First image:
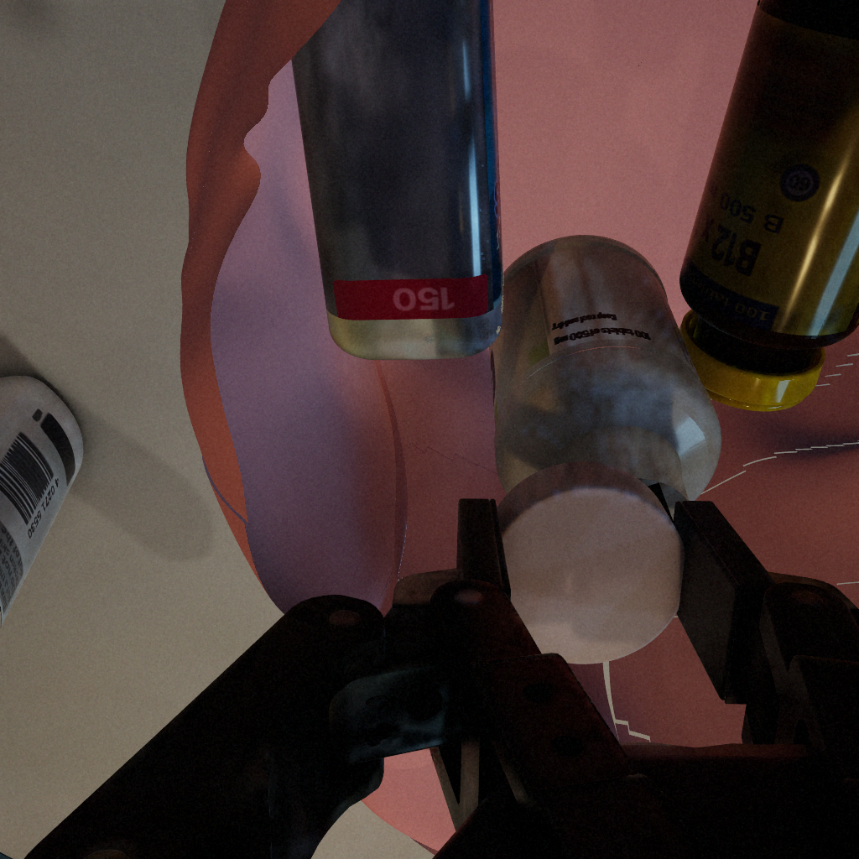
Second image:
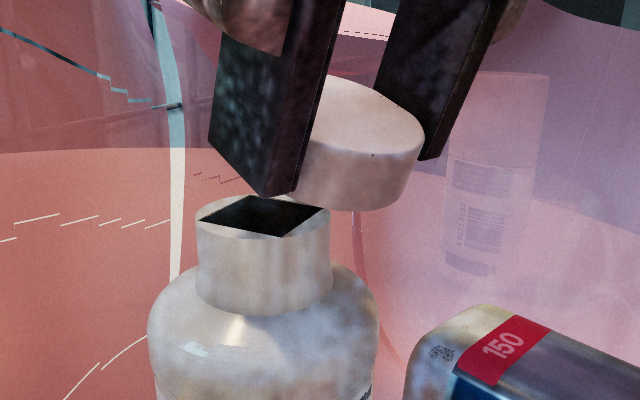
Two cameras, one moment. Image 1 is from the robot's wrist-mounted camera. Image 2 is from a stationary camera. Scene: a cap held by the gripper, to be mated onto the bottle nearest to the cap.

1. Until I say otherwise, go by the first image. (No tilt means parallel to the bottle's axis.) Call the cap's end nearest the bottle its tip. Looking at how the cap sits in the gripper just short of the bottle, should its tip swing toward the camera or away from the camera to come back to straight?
Its tip should swing 20.3° toward the camera.

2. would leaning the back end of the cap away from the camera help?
yes

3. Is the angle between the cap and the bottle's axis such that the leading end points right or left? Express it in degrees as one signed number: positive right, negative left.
-4.2

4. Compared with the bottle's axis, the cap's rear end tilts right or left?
Right

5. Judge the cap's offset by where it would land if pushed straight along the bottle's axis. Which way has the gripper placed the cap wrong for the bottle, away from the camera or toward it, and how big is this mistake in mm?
Toward the camera, 9 mm.

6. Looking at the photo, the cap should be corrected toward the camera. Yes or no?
No
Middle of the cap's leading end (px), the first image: x=578, y=549
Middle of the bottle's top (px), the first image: x=624, y=528
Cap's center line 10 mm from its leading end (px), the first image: x=585, y=571
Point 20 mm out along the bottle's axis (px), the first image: x=640, y=599
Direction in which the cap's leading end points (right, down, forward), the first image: [0.03, -0.31, 0.95]
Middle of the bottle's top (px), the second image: x=263, y=213
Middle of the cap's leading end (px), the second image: x=322, y=159
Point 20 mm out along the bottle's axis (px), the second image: x=261, y=125
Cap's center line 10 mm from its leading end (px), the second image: x=334, y=119
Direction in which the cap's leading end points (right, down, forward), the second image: [-0.26, 0.80, 0.54]
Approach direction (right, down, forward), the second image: [-0.01, 0.95, 0.31]
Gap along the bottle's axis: 12 mm
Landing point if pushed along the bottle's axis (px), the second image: x=322, y=208
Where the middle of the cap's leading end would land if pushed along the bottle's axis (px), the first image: x=571, y=509
